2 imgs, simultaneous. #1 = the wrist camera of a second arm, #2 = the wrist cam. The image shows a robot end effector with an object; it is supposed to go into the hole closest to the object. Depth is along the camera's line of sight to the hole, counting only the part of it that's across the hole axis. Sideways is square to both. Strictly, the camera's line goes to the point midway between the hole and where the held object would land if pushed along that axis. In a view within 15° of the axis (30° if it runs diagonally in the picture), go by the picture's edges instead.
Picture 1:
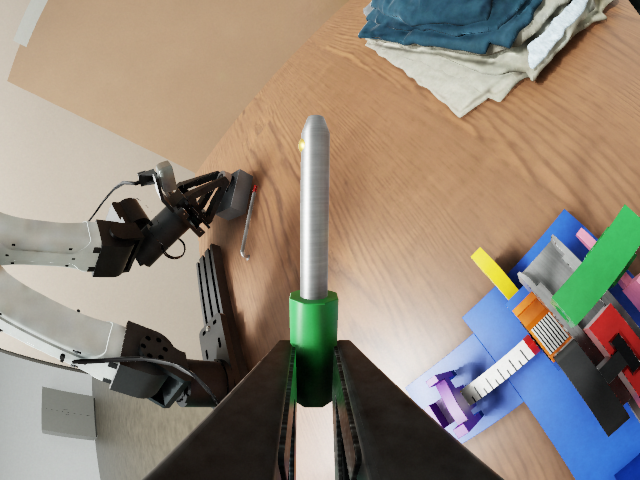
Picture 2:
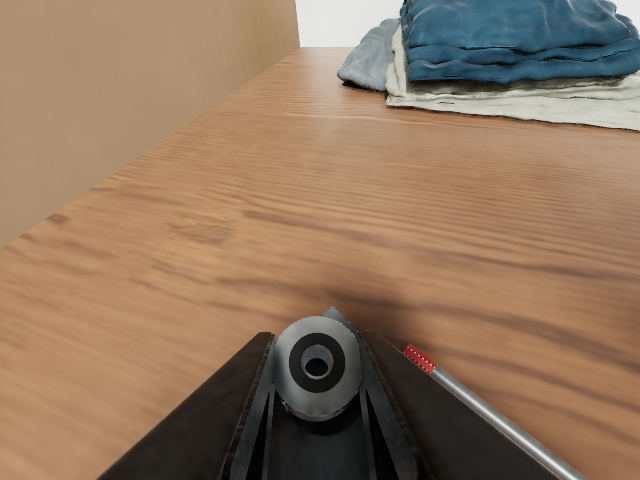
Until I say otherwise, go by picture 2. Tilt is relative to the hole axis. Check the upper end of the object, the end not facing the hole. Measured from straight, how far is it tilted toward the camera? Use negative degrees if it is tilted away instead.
6.4°

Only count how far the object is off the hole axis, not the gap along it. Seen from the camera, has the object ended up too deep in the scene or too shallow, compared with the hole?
Too deep

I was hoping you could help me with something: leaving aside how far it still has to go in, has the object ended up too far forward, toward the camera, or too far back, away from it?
back

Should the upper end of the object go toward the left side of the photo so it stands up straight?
Yes

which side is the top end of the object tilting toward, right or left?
right

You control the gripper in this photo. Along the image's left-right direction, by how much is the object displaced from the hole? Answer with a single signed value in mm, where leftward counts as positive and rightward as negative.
+1.6 mm
